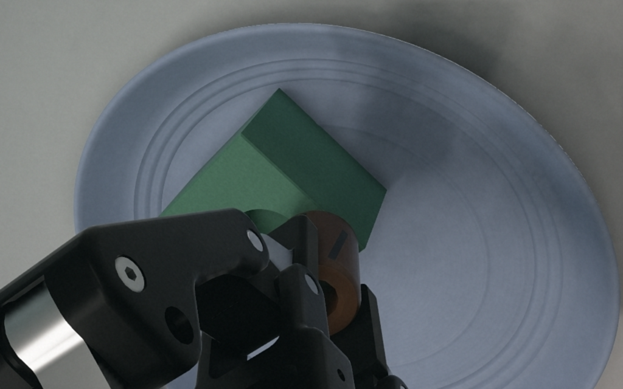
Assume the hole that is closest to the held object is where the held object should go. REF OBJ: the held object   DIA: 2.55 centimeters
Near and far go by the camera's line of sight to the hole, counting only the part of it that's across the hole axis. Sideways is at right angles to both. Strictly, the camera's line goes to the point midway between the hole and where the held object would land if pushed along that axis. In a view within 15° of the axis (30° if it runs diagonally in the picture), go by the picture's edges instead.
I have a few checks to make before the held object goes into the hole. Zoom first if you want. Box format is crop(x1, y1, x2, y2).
crop(140, 69, 460, 389)
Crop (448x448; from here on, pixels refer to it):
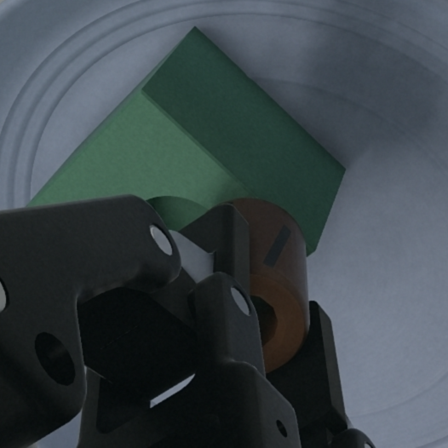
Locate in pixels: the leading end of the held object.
x=247, y=245
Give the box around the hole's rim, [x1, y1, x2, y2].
[124, 195, 235, 293]
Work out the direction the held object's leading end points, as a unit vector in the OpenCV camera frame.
[0.03, -0.43, 0.90]
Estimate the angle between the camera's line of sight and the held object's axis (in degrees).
30
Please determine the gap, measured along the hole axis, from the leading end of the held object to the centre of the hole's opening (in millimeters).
5.2
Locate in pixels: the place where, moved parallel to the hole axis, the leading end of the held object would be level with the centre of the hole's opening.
x=253, y=232
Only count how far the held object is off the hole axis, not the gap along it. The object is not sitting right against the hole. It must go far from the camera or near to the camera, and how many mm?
Far from the camera, by 14.2 mm.
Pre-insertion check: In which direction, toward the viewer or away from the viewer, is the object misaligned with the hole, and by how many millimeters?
Toward the viewer, 14.2 mm
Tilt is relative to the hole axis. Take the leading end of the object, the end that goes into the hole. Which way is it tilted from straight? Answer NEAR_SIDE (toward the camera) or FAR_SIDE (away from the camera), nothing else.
FAR_SIDE
